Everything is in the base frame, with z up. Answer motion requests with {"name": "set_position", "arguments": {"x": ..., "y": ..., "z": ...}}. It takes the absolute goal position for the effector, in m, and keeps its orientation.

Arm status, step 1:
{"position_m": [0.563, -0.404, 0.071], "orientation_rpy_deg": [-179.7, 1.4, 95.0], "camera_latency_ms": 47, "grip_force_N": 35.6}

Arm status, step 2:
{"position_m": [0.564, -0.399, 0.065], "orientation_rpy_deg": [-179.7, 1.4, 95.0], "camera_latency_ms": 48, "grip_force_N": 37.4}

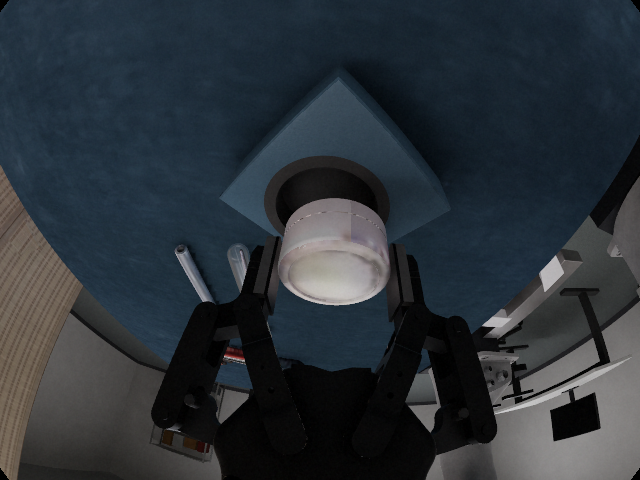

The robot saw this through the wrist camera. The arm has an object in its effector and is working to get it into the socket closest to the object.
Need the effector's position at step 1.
[0.563, -0.404, 0.071]

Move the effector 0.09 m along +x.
{"name": "set_position", "arguments": {"x": 0.654, "y": -0.399, "z": 0.065}}

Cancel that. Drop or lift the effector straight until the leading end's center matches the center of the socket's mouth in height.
{"name": "set_position", "arguments": {"x": 0.564, "y": -0.399, "z": 0.050}}
